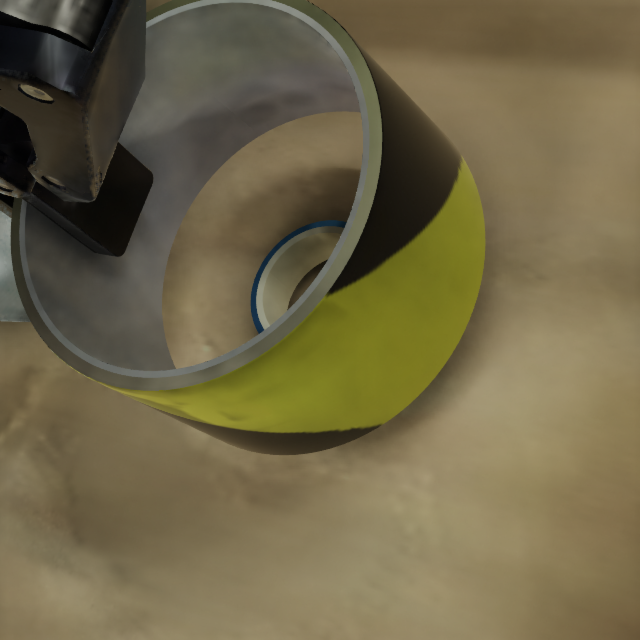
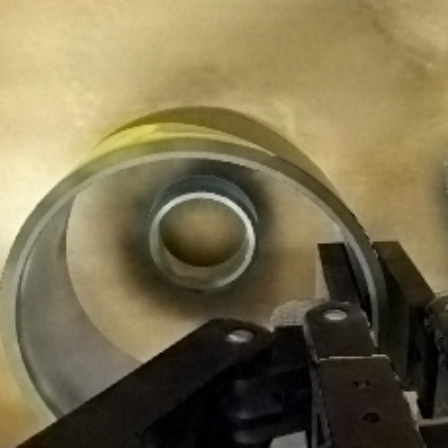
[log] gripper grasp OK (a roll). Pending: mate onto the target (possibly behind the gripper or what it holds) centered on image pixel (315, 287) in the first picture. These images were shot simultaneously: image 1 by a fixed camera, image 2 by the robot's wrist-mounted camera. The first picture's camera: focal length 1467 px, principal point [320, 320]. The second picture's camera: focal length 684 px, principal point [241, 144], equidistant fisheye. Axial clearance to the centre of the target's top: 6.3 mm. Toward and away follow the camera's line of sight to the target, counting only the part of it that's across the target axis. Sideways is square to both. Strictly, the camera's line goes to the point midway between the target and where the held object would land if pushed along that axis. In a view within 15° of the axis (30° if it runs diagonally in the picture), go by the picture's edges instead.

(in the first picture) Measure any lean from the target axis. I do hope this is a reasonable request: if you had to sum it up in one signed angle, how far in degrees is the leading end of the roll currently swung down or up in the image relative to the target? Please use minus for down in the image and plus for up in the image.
+4°

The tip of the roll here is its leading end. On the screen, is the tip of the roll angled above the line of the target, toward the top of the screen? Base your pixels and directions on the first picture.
Yes

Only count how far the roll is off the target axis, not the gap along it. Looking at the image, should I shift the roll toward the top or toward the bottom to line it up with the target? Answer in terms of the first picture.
Shift it toward the bottom of the image.
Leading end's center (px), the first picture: [307, 269]
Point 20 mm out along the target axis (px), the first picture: [276, 250]
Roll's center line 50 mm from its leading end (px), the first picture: [191, 185]
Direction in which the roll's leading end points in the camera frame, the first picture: [0.46, 0.31, 0.84]
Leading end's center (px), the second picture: [200, 256]
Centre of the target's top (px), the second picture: [201, 242]
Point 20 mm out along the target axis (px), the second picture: [199, 271]
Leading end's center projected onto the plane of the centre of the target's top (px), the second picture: [200, 247]
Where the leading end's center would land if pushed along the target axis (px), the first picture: [319, 280]

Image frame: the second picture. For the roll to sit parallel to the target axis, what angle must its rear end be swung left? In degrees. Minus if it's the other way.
-1
